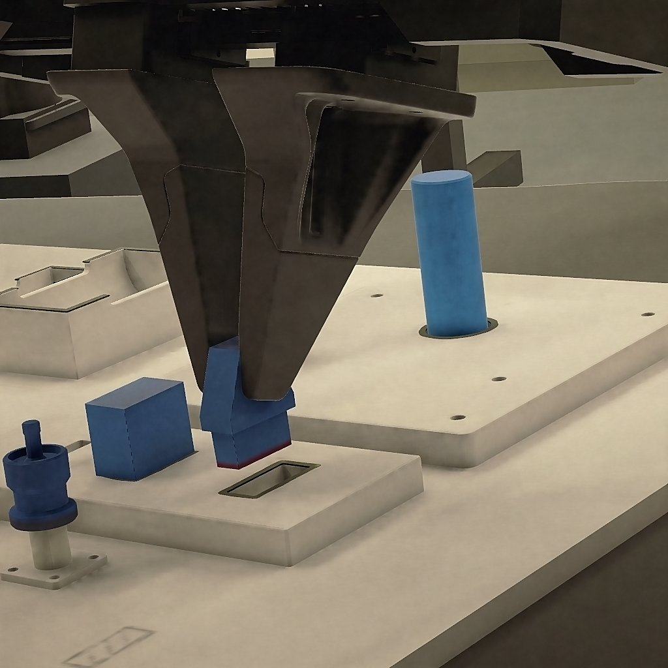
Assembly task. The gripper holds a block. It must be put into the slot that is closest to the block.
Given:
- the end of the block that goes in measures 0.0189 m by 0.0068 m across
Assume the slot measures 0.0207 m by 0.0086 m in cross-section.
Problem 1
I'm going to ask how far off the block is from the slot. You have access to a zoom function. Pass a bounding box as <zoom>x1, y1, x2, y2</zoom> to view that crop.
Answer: <zoom>140, 290, 390, 540</zoom>
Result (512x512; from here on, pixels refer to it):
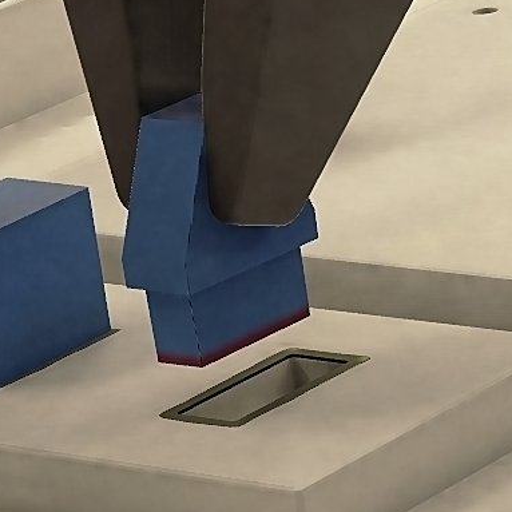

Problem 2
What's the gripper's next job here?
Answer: Move the block 2.5 mm right and 0.7 mm to the far side. Then guide it straight in.

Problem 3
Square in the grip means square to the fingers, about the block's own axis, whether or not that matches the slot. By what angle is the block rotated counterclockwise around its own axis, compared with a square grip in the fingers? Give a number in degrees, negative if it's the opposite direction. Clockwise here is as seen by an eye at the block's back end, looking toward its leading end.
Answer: 0
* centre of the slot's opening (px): (263, 387)
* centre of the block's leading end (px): (234, 339)
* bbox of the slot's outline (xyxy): [173, 353, 351, 422]
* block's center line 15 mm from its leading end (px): (215, 208)
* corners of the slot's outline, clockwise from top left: (173, 413), (291, 353), (351, 360), (234, 422)
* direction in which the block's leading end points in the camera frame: [0.13, 0.96, 0.24]
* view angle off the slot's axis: 72 deg
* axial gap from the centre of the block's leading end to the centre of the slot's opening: 6.1 mm
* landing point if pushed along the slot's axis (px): (241, 392)
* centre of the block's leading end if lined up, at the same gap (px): (256, 334)
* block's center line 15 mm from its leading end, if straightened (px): (216, 208)
